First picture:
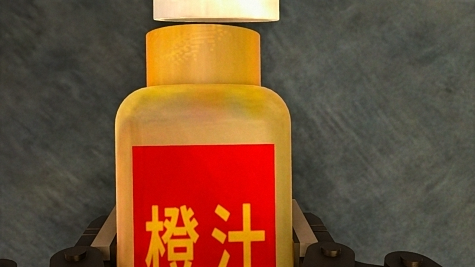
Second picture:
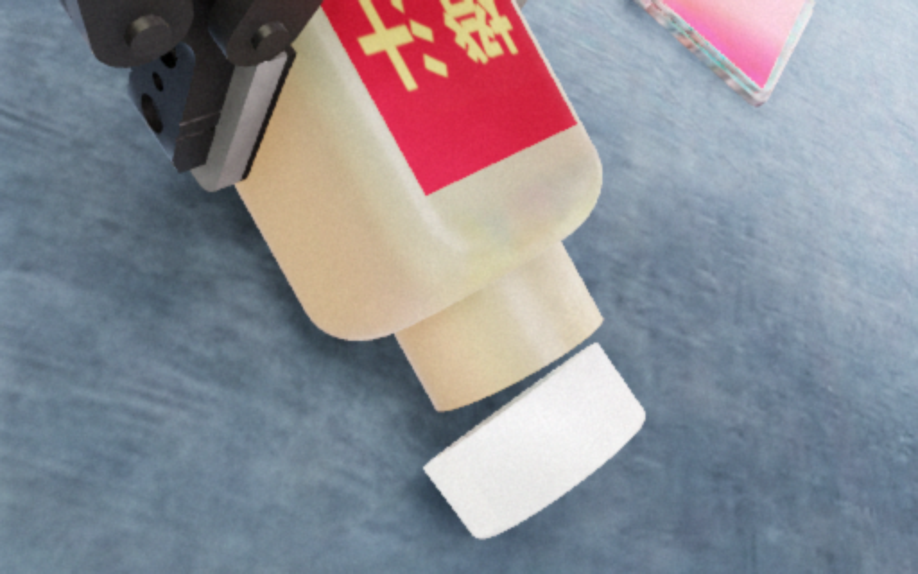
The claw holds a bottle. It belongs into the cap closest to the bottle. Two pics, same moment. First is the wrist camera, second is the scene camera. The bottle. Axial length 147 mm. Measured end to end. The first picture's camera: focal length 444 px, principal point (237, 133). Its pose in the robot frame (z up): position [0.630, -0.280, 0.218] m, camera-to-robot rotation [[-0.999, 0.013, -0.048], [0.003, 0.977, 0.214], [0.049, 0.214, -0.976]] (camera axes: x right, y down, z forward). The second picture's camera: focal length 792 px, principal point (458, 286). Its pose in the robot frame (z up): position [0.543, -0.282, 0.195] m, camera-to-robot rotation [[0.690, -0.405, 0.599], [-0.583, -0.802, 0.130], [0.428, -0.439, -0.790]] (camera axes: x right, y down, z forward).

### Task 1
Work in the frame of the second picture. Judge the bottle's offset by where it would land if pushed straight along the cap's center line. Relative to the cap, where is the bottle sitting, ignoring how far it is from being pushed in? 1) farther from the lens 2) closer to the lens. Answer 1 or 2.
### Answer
2
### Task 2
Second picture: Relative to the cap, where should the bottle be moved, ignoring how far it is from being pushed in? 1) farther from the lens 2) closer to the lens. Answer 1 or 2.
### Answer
1
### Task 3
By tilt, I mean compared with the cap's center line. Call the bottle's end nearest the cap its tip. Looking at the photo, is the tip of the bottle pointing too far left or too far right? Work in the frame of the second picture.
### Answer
It's pointing too far left.
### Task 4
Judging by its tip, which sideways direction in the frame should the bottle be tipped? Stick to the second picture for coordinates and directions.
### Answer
Right
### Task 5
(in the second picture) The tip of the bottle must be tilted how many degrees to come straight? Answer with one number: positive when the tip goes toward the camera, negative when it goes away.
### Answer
+10°
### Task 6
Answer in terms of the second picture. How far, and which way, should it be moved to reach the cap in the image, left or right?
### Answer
5.8 mm left
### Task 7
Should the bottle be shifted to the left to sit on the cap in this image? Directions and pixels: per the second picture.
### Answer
Yes
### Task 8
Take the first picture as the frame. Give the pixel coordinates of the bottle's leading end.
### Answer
(203, 37)
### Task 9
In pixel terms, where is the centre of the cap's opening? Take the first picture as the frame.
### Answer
(216, 20)
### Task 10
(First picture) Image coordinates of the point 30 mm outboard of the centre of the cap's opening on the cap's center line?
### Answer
(217, 113)
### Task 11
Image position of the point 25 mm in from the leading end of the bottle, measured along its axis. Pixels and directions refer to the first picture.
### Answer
(204, 117)
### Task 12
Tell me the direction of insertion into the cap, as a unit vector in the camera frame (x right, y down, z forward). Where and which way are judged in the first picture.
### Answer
[0.00, -0.98, -0.21]
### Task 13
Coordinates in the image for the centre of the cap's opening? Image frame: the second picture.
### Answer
(509, 404)
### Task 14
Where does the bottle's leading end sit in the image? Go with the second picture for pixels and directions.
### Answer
(518, 362)
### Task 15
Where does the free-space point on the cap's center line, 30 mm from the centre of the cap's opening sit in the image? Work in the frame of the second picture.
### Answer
(417, 274)
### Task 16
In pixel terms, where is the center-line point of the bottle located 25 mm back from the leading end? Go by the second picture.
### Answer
(453, 244)
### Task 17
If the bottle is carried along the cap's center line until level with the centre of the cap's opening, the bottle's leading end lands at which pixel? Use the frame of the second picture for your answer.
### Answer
(535, 386)
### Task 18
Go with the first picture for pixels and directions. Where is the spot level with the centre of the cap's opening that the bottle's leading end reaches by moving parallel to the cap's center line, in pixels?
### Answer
(203, 19)
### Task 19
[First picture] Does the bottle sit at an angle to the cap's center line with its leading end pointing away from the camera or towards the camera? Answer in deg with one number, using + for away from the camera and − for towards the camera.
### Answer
12
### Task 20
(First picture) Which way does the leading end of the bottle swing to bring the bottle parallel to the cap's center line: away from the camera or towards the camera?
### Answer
Towards
